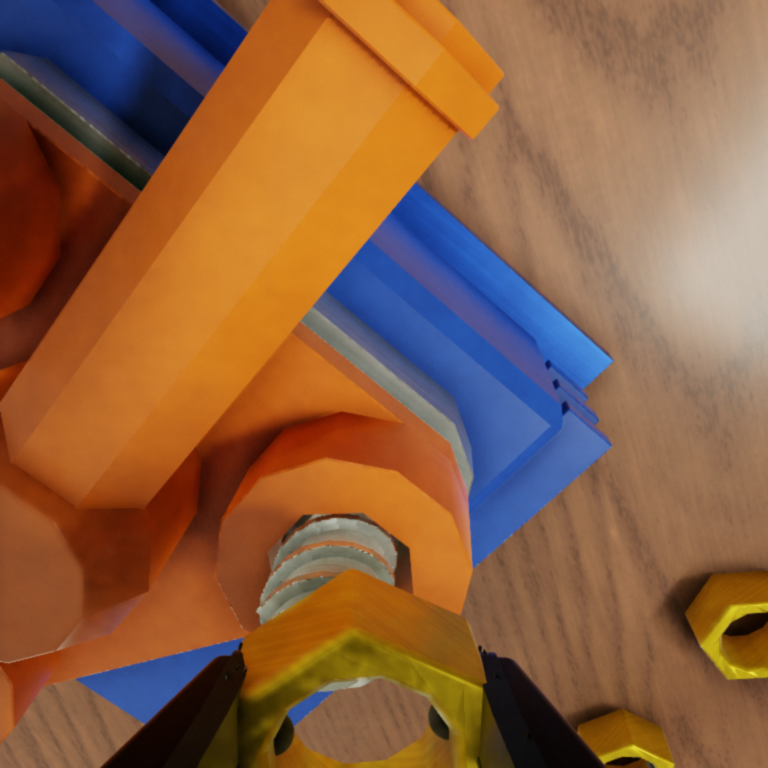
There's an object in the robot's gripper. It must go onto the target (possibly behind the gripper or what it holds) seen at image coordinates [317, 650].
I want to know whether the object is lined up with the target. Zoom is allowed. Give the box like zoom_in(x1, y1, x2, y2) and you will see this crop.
zoom_in(130, 368, 530, 768)
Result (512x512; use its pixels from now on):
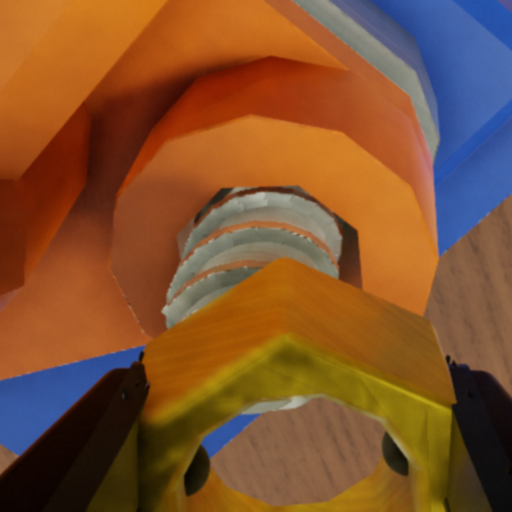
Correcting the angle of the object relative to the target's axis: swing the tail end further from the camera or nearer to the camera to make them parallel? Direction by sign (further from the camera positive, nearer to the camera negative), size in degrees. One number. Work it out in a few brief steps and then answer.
If it were straight, the object would be seen about 46° from end-on
It's seen about 33° from end-on
Its tail end leans 46 - 33 = 13° nearer to the camera, so its leading end points further from the camera
Final answer: 13
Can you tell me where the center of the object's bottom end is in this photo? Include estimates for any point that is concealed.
(294, 407)
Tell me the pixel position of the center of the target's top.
(239, 361)
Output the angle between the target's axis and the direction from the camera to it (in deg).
44°
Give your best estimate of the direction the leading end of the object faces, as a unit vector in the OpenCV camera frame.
[-0.05, -0.17, 0.98]
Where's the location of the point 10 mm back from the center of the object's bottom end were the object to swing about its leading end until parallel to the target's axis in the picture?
(282, 489)
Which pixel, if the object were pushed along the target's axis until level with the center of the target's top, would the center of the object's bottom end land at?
(300, 366)
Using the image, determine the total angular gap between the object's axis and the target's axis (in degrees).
14°
